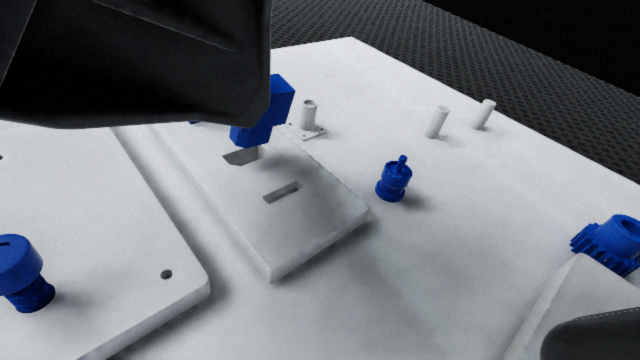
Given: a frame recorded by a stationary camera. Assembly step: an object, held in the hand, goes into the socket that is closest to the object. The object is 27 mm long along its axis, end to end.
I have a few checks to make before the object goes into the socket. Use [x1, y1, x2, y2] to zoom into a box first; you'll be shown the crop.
[210, 100, 310, 200]
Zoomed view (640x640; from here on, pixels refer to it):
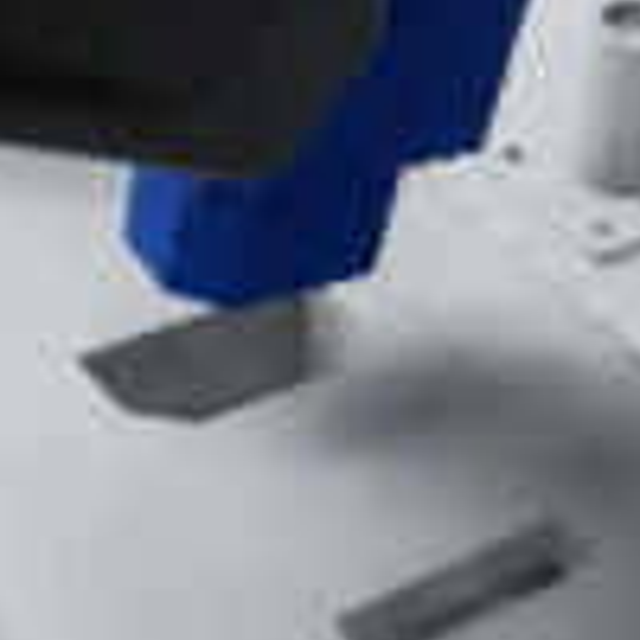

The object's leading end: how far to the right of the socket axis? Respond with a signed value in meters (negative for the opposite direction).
+0.0022

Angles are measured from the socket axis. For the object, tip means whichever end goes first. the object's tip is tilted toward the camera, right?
no

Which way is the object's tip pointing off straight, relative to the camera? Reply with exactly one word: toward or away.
away

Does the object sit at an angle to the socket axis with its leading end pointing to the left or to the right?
Left

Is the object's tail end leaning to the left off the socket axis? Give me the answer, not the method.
No

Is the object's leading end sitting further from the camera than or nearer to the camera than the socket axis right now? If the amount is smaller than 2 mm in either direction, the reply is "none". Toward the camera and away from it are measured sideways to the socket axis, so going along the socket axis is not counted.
none

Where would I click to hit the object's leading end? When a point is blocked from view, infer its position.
(268, 251)

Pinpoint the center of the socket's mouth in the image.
(236, 353)

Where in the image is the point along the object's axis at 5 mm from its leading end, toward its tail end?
(282, 193)

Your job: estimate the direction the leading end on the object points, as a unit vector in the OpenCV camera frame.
[-0.32, 0.66, 0.68]

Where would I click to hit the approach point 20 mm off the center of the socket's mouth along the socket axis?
(235, 104)

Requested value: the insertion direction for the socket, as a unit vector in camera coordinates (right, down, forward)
[-0.15, 0.73, 0.67]

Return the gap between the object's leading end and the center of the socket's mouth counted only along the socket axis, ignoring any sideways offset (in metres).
0.0091 m

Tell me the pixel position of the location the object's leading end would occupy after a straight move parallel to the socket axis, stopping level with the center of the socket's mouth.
(267, 358)

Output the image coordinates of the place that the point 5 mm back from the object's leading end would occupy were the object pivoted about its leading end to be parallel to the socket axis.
(269, 188)
